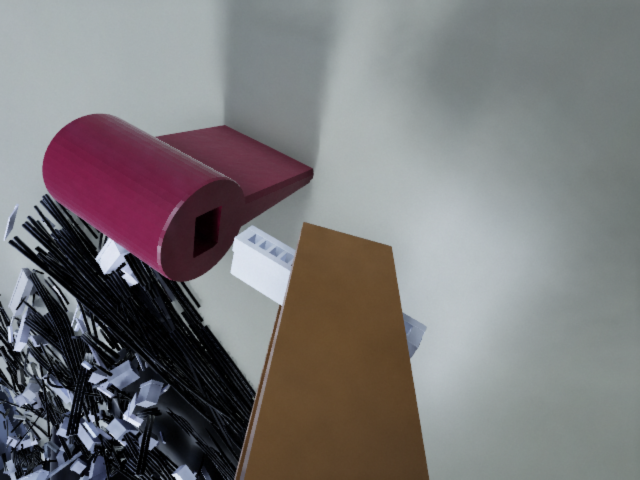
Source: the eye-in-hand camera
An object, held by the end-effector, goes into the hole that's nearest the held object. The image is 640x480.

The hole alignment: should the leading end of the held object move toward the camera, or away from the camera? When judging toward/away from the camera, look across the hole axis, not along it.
away
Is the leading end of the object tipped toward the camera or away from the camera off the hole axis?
toward
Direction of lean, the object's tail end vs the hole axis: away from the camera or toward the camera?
away
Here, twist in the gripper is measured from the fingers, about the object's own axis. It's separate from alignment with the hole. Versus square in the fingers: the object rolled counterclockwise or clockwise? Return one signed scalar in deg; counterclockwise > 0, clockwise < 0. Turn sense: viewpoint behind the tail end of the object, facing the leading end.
0
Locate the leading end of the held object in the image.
[239, 248]
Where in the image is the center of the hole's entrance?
[207, 232]
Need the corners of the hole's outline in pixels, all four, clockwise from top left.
[195, 217], [221, 205], [217, 244], [192, 258]
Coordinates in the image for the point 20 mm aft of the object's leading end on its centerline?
[345, 312]
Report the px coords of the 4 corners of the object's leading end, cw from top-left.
[233, 236], [252, 224], [245, 258], [227, 272]
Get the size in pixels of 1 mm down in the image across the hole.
5.5
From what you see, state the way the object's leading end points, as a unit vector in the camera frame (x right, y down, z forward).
[-0.84, -0.47, 0.25]
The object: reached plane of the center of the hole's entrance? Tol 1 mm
no
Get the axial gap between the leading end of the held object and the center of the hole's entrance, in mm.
9.9
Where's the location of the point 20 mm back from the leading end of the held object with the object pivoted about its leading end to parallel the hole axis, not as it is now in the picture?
[343, 312]
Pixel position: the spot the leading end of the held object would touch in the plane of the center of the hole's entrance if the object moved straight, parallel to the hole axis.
[195, 221]
